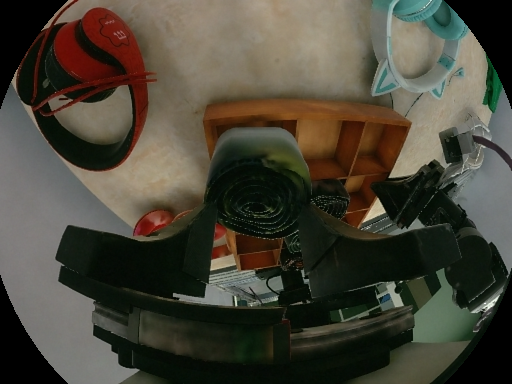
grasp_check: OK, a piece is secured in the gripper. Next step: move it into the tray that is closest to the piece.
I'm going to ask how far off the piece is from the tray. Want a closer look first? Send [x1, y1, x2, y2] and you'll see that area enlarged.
[160, 90, 310, 240]
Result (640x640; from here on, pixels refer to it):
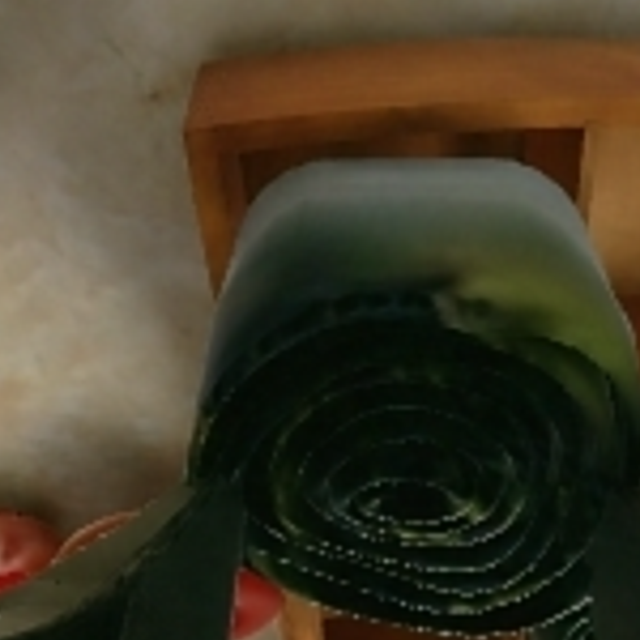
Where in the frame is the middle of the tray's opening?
(410, 289)
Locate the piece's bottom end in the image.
(412, 312)
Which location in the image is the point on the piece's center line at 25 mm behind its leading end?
(411, 378)
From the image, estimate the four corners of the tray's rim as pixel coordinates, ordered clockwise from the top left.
(217, 154), (586, 126), (554, 395), (267, 429)
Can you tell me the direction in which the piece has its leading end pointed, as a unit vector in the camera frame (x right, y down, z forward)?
[0.01, -0.68, 0.74]
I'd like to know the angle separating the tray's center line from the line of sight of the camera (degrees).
35.1
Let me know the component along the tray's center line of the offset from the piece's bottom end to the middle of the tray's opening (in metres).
0.0090
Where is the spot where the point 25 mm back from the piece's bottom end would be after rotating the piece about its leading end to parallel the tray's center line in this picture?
(430, 381)
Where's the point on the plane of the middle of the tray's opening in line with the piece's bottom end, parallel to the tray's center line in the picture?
(407, 290)
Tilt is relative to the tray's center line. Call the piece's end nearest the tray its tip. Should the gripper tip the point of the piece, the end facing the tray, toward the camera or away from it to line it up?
Toward the camera
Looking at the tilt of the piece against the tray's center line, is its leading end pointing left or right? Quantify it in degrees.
8.4 deg right
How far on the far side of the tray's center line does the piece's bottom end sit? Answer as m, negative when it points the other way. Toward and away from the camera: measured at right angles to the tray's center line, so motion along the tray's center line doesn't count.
+0.0001
